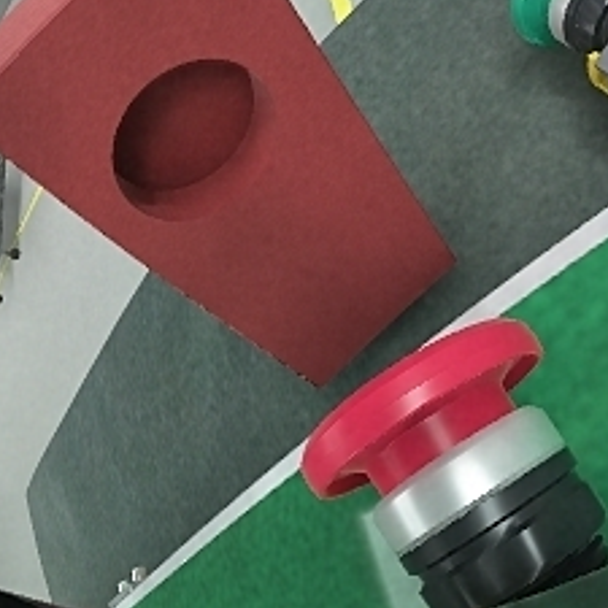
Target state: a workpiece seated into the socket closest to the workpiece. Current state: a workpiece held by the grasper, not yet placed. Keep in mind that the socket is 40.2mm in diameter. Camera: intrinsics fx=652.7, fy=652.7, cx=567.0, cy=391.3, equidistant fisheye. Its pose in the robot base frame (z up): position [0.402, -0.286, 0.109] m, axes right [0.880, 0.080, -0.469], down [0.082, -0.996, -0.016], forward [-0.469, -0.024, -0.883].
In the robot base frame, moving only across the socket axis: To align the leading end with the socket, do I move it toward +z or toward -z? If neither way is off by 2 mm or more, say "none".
+z
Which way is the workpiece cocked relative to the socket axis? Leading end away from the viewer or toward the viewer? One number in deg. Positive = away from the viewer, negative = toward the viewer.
-19.1
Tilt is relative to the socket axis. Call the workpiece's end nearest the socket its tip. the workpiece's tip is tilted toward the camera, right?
yes
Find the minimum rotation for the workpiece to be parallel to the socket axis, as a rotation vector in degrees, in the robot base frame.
[-7, -10, 16]
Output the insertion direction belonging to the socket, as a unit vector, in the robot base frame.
[-0.81, 0.59, 0.00]
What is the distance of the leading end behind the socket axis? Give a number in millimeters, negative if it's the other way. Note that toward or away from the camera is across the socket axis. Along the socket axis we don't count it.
2
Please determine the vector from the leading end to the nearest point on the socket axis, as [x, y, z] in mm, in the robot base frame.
[-1.1, -1.5, 3.3]
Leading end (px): [404, 382]
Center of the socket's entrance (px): [197, 143]
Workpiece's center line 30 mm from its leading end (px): [519, 555]
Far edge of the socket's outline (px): [237, 198]
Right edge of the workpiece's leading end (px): [504, 318]
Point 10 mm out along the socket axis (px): [210, 162]
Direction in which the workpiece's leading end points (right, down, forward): [-0.56, -0.82, 0.07]
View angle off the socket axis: 30.7 degrees
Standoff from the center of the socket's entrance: 84 mm
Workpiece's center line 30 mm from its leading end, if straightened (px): [537, 534]
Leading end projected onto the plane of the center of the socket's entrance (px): [212, 139]
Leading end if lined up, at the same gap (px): [382, 391]
